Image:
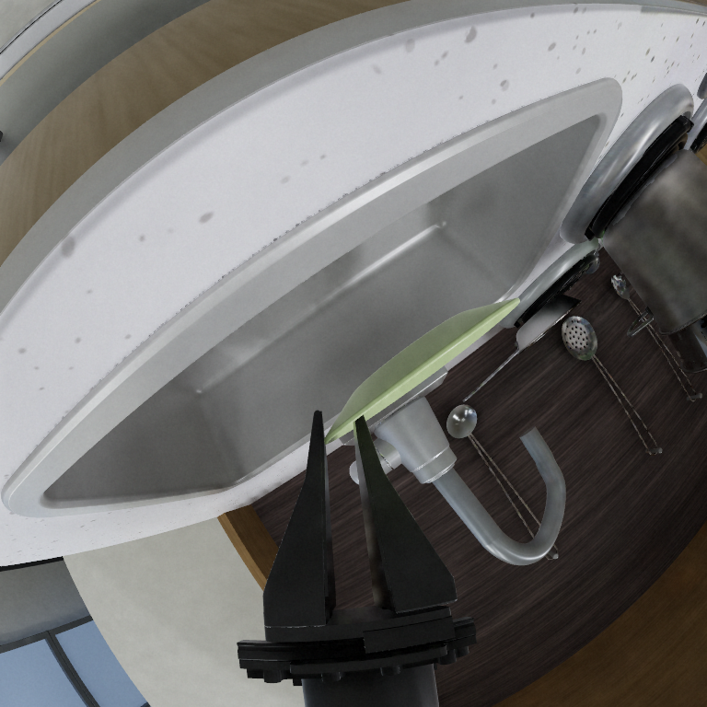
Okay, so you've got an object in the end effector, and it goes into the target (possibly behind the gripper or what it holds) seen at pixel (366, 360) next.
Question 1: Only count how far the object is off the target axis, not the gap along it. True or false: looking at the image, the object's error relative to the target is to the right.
True
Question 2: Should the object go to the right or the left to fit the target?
It should go to the left.
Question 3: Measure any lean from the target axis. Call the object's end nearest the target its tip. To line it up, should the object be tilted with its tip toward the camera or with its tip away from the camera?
Tilt it 5° with its tip away from the camera.
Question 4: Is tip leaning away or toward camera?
toward
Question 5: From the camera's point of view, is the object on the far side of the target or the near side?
The far side
